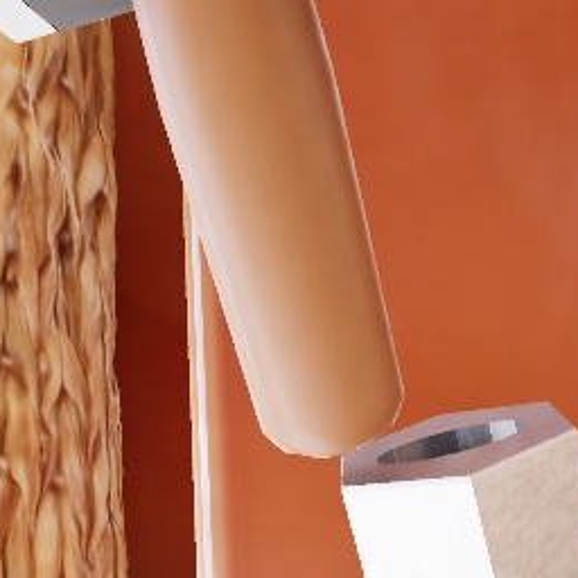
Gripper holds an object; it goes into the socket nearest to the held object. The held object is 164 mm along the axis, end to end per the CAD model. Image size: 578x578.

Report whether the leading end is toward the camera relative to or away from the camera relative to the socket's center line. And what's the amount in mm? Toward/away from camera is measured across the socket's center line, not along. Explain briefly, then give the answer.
Leading end at (342, 443), socket at (452, 441)
Gap along the axis ≈ 4.3 mm
Pushed straight in, it lands at (351, 478)
Its miss has a component of 11.1 px toward the camera
Scale that way ≈ 2.16 px/mm
Offset = 11.1 / 2.16 = 5.1 mm
=> 5.1 mm toward
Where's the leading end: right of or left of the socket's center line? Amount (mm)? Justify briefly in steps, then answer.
Leading end at (342, 443), socket at (452, 441)
Gap along the axis ≈ 4.3 mm
Pushed straight in, it lands at (351, 478)
Its miss has a component of 106.5 px left
Scale that way ≈ 8.39 px/mm
Offset = 106.5 / 8.39 = 12.7 mm
=> 12.7 mm left
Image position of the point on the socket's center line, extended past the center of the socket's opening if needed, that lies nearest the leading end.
(444, 407)
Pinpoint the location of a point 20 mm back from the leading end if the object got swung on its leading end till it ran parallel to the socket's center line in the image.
(296, 272)
